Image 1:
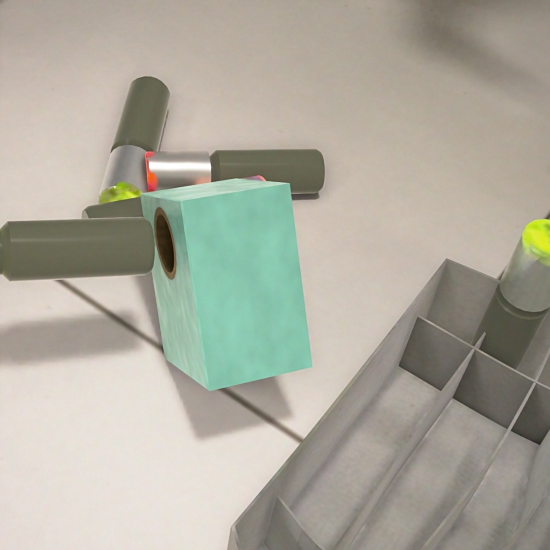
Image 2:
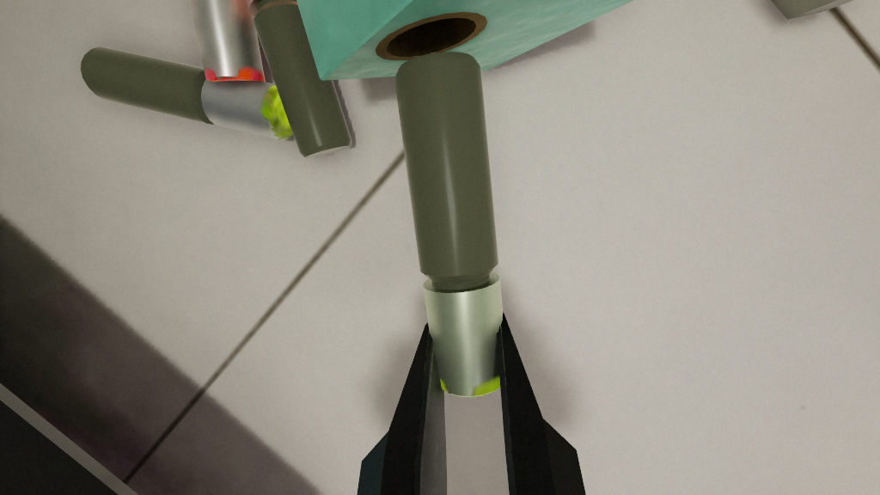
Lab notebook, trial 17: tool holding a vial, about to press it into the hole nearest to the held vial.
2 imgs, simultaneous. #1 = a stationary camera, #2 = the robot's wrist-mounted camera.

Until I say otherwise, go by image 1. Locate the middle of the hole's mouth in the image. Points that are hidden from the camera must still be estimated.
(165, 243)
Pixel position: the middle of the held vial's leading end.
(148, 245)
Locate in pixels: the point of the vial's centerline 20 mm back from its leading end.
(90, 248)
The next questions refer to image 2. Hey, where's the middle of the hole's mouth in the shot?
(431, 39)
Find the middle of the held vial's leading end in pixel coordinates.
(436, 66)
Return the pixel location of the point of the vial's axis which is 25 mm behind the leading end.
(449, 177)
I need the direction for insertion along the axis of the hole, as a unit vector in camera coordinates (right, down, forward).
[-0.23, -0.94, -0.24]
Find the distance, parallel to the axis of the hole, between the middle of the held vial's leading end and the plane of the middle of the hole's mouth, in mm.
5.8 mm
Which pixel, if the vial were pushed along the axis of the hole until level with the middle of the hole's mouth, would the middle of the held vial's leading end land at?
(430, 39)
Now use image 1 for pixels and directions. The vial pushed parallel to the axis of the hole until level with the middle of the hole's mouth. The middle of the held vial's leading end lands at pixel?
(165, 242)
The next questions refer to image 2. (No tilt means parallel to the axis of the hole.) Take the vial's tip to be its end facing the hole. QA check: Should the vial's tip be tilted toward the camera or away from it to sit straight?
The tip should be tilted 4° toward the camera.
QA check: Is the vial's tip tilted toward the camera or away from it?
The tip is tilted 4° away from the camera.
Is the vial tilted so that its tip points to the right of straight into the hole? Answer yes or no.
yes
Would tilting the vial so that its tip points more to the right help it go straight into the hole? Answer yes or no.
no
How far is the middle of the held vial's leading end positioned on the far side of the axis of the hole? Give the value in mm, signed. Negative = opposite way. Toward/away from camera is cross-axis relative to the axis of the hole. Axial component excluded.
-0.3
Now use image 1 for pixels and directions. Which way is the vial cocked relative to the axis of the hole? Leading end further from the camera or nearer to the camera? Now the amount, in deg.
0°
